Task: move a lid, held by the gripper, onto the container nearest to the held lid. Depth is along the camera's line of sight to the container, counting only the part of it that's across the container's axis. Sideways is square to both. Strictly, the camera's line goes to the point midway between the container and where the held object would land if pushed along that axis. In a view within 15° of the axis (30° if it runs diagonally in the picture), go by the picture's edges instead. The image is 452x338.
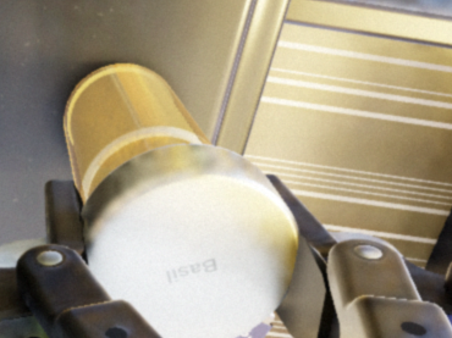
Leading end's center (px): (177, 234)
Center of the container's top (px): (155, 200)
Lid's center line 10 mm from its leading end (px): (187, 261)
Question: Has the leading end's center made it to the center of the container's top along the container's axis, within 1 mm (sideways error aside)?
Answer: No
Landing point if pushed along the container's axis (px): (141, 156)
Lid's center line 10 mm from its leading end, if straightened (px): (187, 257)
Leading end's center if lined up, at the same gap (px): (193, 286)
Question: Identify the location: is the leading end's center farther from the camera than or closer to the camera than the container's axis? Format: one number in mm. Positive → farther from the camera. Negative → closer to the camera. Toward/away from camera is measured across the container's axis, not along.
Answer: -14
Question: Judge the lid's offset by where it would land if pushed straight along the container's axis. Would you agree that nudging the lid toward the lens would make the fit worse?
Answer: Yes
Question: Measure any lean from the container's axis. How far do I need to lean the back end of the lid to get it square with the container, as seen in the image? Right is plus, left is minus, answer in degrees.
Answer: 2°
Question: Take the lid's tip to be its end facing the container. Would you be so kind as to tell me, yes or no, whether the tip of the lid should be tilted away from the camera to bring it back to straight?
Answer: Yes
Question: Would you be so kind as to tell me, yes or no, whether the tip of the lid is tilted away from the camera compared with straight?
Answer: No
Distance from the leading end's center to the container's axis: 14 mm
